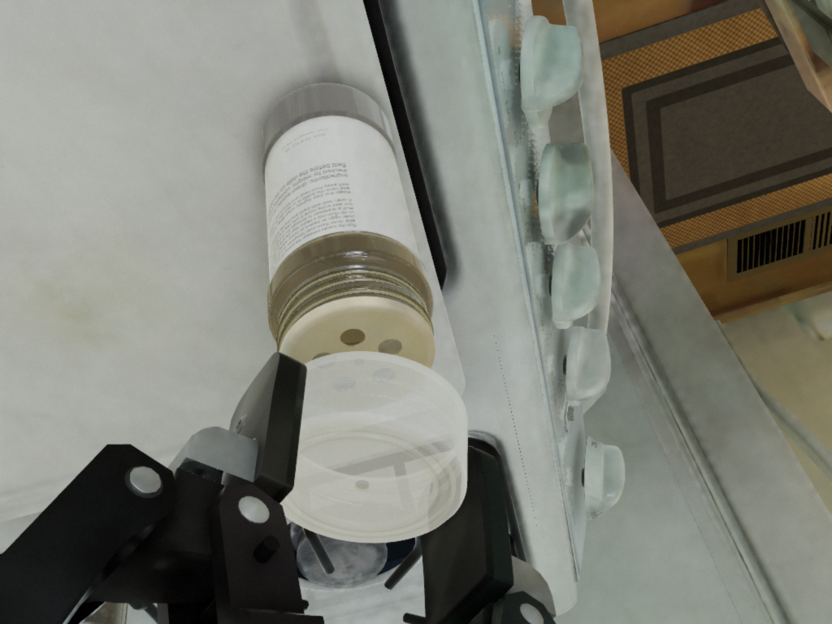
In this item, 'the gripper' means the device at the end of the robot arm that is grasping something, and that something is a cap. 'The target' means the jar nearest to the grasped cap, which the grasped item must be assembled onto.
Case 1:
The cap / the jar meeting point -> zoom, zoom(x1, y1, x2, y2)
zoom(140, 190, 550, 600)
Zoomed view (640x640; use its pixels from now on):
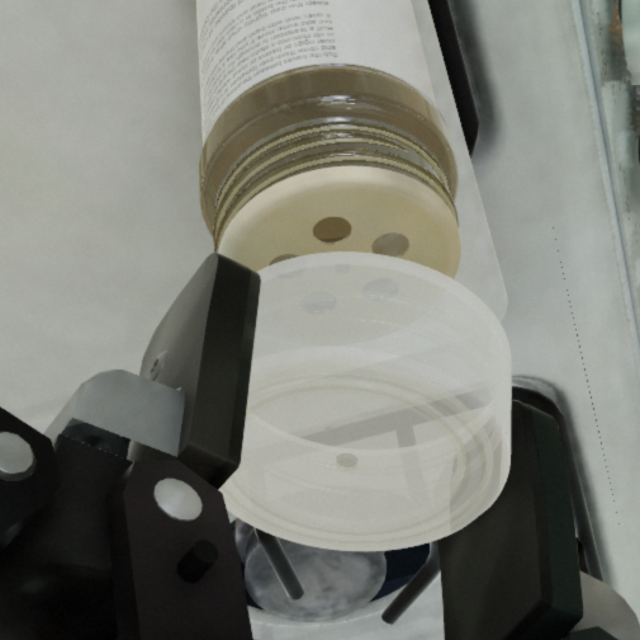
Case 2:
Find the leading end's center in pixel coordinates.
[358, 359]
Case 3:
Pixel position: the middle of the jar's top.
[342, 268]
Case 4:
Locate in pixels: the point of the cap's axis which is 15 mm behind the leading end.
[348, 445]
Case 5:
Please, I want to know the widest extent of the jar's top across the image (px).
246 px
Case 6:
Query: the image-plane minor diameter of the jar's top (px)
169 px
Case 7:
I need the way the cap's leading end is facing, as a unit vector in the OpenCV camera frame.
[0.05, -0.67, 0.74]
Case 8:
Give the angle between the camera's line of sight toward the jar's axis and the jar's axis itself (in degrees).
46°
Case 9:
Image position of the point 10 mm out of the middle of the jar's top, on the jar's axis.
[348, 314]
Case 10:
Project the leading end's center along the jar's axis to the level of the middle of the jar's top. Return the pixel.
[340, 234]
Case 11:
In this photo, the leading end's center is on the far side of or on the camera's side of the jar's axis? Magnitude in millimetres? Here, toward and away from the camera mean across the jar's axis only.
Camera's side, 8 mm
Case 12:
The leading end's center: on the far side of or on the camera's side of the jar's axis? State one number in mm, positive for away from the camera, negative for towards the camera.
-8
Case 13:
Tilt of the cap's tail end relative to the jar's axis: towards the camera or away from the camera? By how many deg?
Towards, 1°
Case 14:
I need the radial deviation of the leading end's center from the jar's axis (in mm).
8 mm
